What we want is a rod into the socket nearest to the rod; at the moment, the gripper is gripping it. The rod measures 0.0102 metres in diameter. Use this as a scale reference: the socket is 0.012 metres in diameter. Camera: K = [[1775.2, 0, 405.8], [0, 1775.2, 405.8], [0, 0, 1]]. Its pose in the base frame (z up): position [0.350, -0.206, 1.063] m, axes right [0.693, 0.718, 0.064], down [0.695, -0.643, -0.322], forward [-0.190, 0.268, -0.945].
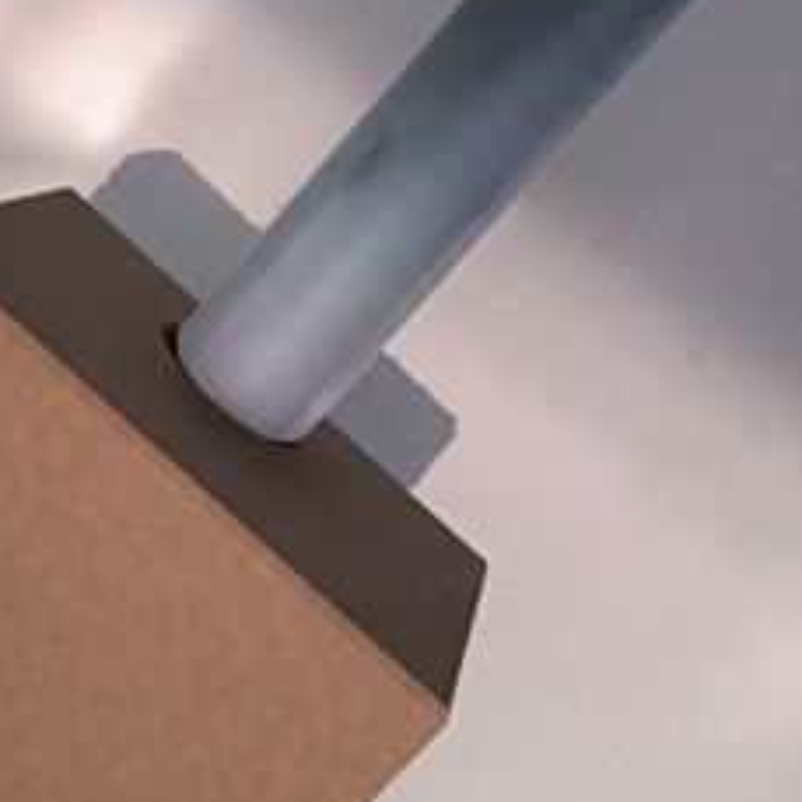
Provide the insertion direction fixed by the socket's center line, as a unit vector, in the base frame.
[0.00, -0.88, -0.48]

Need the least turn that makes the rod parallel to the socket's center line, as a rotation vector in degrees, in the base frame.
[-2, 0, 0]

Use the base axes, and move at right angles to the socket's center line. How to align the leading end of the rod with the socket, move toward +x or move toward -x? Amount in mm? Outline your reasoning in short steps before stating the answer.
Move to the right ≈ -0.4 mm, along [0.96, 0.13, -0.24]
Move away from the viewer ≈ 5.6 mm, along [-0.27, 0.46, -0.84]
x: -0.4 × 0.96 + 5.6 × -0.27 = -1.9 mm
Answer: 1.9 mm -x

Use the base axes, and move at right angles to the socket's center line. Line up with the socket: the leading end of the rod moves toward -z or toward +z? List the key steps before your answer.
Move to the right ≈ -0.4 mm, along [0.96, 0.13, -0.24]
Move away from the viewer ≈ 5.6 mm, along [-0.27, 0.46, -0.84]
z: -0.4 × -0.24 + 5.6 × -0.84 = -4.6 mm
Answer: -z

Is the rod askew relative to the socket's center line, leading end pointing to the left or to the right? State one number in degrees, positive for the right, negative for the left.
0

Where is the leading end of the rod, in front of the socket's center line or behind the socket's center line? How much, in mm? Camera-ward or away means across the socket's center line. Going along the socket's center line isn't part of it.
5.6 mm in front

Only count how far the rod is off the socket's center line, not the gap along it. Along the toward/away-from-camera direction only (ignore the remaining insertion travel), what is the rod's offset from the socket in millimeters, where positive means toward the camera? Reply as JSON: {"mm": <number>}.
{"mm": 5.6}

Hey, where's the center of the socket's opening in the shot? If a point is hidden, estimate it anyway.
[233, 383]

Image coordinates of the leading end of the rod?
[234, 392]

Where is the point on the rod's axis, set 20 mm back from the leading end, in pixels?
[446, 150]

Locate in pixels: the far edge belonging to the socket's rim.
[249, 365]

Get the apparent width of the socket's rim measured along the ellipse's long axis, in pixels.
185

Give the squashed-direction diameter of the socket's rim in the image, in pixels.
50

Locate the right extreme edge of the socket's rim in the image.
[303, 444]

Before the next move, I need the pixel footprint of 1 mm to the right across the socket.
15.4

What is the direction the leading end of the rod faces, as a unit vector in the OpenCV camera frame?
[-0.65, 0.72, 0.24]

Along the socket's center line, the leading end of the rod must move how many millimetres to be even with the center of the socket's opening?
1.2 mm

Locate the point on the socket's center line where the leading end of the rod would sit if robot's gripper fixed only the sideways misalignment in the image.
[245, 370]

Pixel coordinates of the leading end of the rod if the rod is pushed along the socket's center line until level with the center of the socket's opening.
[222, 406]

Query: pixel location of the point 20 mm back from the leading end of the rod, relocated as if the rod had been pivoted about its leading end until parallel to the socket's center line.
[448, 151]
